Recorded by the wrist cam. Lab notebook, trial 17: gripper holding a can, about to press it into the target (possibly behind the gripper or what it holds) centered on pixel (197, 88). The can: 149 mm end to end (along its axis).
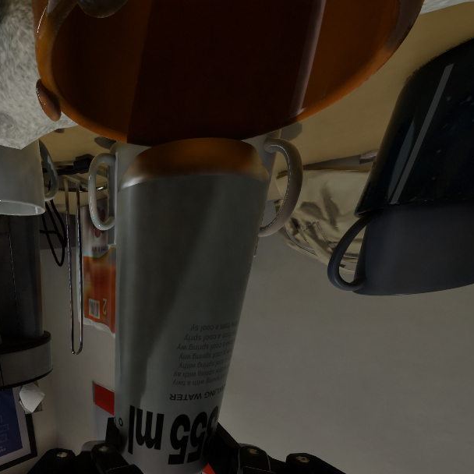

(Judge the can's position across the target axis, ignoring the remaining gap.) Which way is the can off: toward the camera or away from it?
Away from the camera, 31 mm.

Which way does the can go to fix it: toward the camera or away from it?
Toward the camera, 31 mm.
